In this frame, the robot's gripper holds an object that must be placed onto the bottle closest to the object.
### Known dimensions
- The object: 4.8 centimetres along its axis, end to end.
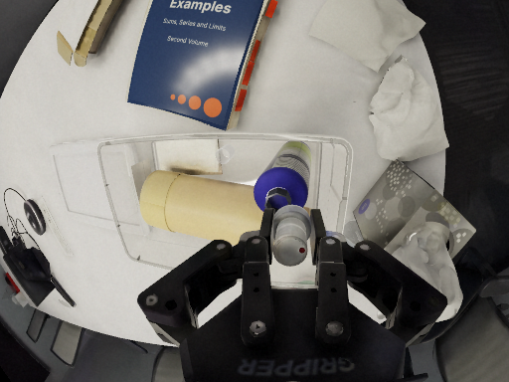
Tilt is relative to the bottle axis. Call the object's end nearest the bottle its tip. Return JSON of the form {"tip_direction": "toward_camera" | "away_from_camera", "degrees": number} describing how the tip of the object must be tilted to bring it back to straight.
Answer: {"tip_direction": "toward_camera", "degrees": 13}

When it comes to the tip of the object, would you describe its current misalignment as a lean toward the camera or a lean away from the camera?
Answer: Away

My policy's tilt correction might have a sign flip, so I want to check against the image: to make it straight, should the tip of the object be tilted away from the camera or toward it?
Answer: The tip should be tilted toward the camera.

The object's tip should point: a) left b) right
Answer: b

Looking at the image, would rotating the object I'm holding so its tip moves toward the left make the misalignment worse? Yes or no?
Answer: Yes

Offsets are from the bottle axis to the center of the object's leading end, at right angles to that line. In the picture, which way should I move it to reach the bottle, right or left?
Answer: left

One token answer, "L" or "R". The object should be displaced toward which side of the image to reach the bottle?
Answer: L

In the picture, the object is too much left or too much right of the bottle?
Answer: Too much right

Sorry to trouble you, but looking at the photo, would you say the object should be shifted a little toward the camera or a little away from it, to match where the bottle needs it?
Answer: away
